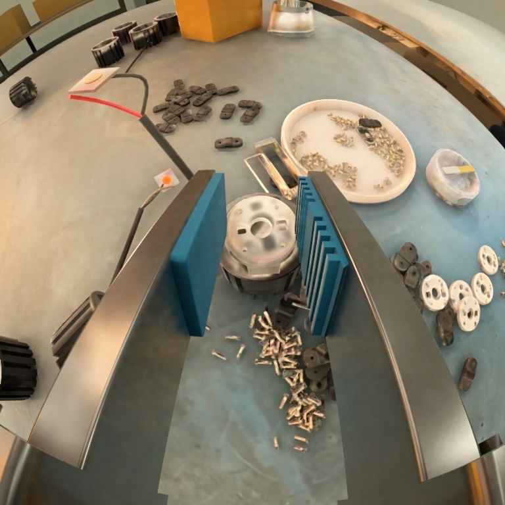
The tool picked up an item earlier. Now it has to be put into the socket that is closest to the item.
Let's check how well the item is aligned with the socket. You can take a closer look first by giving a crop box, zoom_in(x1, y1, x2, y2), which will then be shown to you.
zoom_in(70, 190, 360, 480)
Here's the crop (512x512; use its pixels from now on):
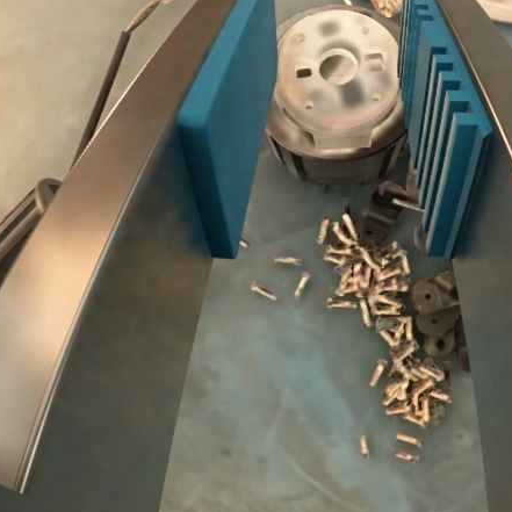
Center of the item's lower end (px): [337, 71]
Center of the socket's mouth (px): [337, 75]
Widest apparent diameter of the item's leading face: 129 px
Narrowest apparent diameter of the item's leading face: 118 px
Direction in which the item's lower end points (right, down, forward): [0.03, 0.32, 0.95]
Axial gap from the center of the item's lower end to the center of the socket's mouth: 35.5 mm
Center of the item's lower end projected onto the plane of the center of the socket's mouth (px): [338, 132]

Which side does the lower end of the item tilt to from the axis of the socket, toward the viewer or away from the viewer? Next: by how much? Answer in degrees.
4.1 degrees away

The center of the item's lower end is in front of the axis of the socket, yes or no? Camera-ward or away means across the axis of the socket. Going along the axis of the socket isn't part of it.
Yes

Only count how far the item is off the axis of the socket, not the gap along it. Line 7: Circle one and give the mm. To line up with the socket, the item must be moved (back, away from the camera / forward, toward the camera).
Back, away from the camera, 17.2 mm
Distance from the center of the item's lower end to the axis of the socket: 17.2 mm
